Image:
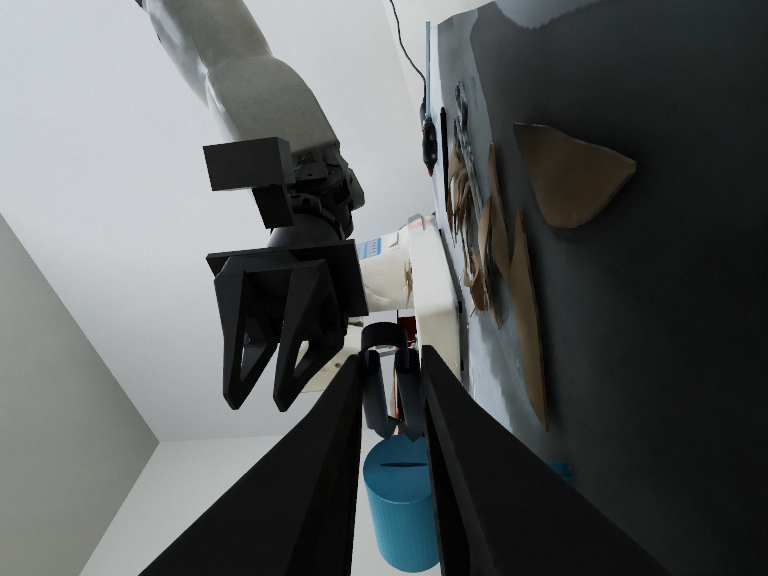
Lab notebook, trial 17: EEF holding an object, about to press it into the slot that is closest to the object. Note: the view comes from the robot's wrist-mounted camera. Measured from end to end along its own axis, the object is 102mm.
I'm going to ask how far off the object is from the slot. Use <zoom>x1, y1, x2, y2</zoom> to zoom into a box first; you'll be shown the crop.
<zoom>270, 280, 520, 530</zoom>
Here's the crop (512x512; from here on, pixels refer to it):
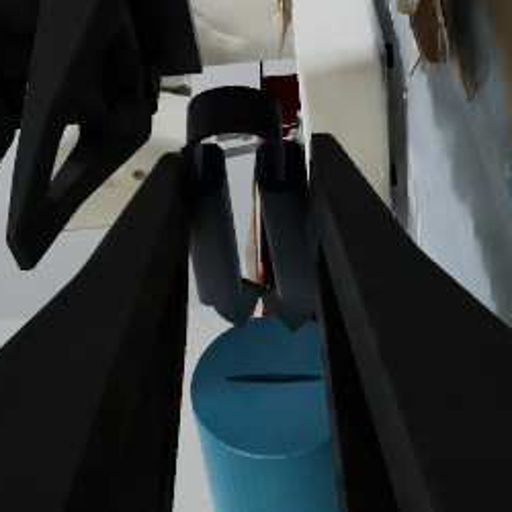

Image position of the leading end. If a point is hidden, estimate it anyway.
[267, 331]

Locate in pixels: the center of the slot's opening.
[274, 378]

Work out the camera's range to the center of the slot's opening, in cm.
20.0 cm

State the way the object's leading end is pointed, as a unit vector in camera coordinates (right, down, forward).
[0.08, 0.60, 0.80]

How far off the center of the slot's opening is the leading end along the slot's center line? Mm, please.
14.3 mm

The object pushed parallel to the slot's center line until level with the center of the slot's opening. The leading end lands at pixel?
[273, 376]

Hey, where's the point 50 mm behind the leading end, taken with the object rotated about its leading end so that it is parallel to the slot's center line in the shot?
[242, 147]

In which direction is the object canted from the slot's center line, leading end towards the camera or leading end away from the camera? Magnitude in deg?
Away, 30°

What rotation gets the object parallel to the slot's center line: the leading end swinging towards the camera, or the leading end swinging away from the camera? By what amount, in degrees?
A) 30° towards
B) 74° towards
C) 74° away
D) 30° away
A

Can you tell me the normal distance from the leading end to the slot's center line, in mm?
0.7 mm
